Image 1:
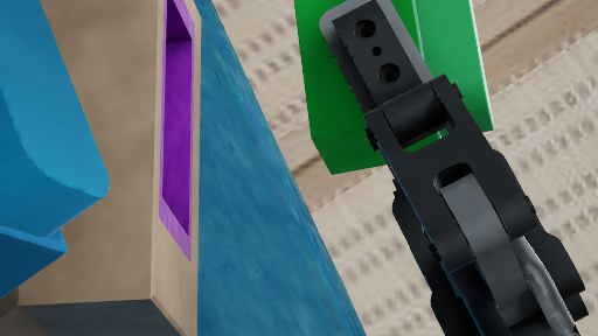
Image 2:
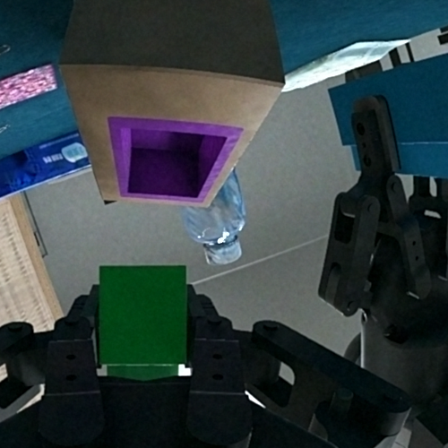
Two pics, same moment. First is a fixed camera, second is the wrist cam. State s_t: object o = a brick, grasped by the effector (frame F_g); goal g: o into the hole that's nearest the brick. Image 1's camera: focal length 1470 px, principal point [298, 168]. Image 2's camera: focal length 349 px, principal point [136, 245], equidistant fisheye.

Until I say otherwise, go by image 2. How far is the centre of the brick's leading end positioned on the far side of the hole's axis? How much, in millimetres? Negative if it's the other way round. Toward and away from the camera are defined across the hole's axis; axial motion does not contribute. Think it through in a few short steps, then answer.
Image 2: leading end at [142, 266], hole at [167, 170]
Image 1: leading end at [309, 66], hole at [178, 113]
Let g be the gap along the axis, d the offset away from image 2's camera, and s the offset to the right in image 2
s ≈ -8.0 mm
In image 2 it looks 42.2 mm out along the axis: 0.92 g + 0.39 d + 0.01 s = 42.2
In image 1 it looks -11.7 mm across the axis (down is positive): -0.92 d - 0.38 s = -11.7
Solving: g = 39.2 mm, d = 16.0 mm
Answer: 16.0

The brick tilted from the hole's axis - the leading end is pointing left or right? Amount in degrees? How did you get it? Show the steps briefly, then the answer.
Leading end at [142, 266]
30 mm back along its center line: [142, 334]
If it were straight, that would be at [137, 335]
The difference has a component of 5.1 px right
At about 2.3 px/mm, that's 5.1 / 2.3 = 2.2 mm
Its tail end leans asin(2.2 / 30) = 4° that way, so its leading end points left
Answer: 4° left

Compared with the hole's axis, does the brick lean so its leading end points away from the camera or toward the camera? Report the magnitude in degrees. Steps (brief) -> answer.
If it were straight, the brick would be seen about 83° from end-on
It's seen about 89° from end-on
Its tail end leans 89 - 83 = 6° away from the camera, so its leading end points toward the camera
Answer: 6° toward

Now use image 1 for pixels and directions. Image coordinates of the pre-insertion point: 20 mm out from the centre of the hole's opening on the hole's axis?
[243, 108]

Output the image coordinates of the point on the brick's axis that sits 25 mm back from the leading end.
[389, 50]

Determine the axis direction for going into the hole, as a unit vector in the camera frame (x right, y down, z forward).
[-0.99, 0.06, 0.12]

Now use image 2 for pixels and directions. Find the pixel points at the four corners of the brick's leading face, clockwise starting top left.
[98, 265], [186, 265], [171, 267], [112, 267]

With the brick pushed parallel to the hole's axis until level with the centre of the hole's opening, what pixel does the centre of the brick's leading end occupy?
[148, 182]

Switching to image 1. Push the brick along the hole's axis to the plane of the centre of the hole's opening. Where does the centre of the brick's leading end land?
[184, 74]

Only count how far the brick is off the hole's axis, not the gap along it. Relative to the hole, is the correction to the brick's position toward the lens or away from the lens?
Toward the lens

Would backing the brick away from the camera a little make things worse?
Yes
